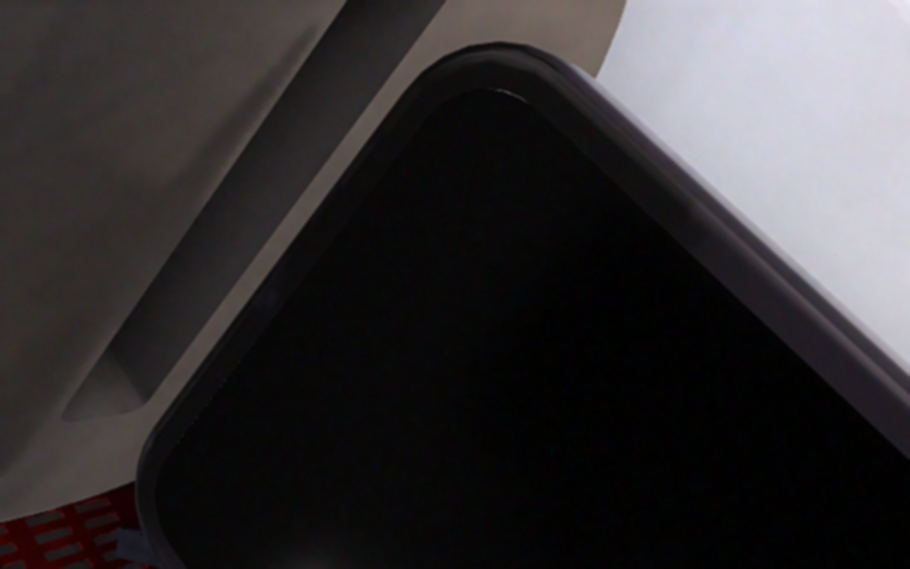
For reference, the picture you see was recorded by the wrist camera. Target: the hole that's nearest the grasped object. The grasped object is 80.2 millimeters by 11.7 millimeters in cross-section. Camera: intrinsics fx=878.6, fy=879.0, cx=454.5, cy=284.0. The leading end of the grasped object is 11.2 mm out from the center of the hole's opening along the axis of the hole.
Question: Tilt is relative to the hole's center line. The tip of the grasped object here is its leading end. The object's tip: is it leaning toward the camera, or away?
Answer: toward

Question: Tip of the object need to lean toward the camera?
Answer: No

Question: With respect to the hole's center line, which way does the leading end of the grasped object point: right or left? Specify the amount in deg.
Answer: 4 degrees left

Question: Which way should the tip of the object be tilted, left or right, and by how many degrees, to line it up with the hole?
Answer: Right, 4 degrees

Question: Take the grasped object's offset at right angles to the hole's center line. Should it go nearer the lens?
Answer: No

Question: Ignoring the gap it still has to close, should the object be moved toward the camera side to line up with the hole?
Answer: No

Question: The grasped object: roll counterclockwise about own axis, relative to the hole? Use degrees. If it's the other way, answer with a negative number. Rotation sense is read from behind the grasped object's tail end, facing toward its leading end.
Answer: -1

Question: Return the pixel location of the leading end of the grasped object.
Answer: [288, 270]

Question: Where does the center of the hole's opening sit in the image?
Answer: [251, 206]

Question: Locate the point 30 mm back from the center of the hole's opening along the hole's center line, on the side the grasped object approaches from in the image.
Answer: [388, 385]

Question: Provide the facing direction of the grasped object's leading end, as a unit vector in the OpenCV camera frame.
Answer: [-0.67, -0.70, 0.26]

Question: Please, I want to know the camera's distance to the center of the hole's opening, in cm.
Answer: 11.4 cm

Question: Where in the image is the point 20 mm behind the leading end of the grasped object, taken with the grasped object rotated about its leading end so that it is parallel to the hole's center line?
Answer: [384, 396]

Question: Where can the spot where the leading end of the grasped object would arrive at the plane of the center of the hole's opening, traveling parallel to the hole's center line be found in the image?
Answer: [240, 206]
